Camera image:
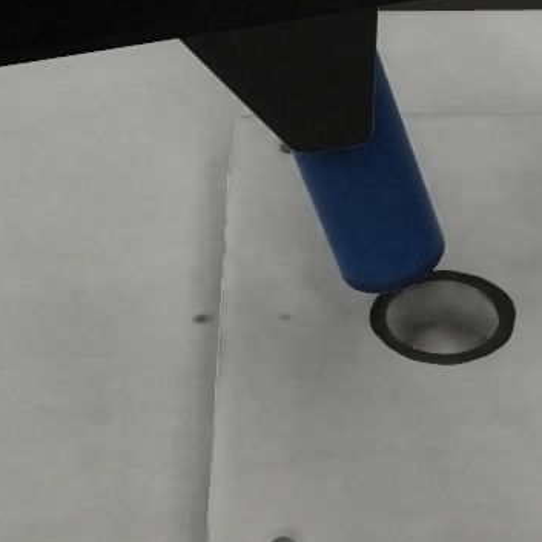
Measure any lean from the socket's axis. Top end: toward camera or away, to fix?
away
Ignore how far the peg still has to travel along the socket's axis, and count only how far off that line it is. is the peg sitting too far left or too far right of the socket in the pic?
too far left
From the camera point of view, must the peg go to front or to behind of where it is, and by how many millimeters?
To behind, 2.5 mm
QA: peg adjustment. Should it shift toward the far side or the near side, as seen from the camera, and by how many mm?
Far side, 2.5 mm
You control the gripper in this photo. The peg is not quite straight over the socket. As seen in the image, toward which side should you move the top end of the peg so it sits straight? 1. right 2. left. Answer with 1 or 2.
1
